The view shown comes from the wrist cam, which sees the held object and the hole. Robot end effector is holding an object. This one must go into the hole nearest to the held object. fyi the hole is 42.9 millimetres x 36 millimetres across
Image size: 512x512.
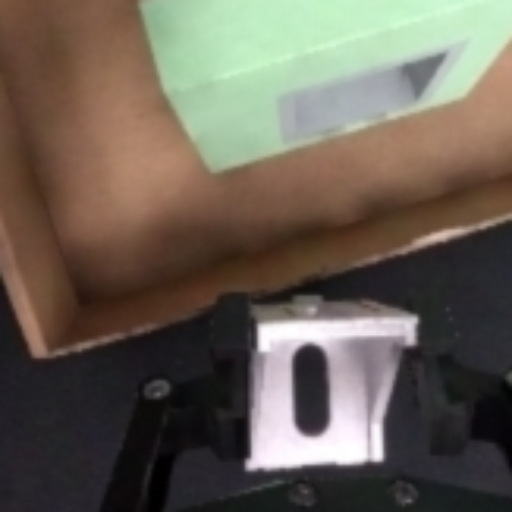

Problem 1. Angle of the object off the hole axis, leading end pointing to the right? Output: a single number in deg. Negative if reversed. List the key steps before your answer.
Leading end at (319, 300)
30 mm back along its center line: (324, 432)
If it were straight, that would be at (359, 429)
The difference has a component of 35.3 px to the left
At about 4.33 px/mm, that's 35.3 / 4.33 = 8.2 mm
Its rear end leans asin(8.2 / 30) = 16° that way, so its leading end points to the right
So: 16
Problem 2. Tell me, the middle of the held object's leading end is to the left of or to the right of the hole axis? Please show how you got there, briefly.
Leading end at (319, 300), hole at (364, 99)
Gap along the axis ≈ 43.3 mm
Pushed straight in, it lands at (266, 130)
Its miss has a component of 102.1 px to the left
Scale that way ≈ 4.03 px/mm
Offset = 102.1 / 4.03 = 25.3 mm
So: left
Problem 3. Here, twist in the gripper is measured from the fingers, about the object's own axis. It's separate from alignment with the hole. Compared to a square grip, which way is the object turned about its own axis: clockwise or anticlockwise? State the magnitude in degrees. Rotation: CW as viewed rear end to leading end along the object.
clockwise, 9 deg
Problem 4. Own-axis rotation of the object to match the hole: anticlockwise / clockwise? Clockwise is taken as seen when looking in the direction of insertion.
anticlockwise
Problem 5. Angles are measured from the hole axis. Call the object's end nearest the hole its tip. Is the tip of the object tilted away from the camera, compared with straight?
No
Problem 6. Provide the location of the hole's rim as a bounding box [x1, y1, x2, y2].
[294, 50, 449, 139]
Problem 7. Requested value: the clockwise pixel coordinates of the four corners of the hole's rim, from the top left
(295, 96), (449, 50), (418, 102), (294, 139)
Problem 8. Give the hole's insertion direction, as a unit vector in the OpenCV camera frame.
[-0.29, -0.93, 0.22]
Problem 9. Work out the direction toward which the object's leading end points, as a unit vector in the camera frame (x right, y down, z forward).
[-0.03, -0.99, 0.12]
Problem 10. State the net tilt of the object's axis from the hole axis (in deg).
16 deg
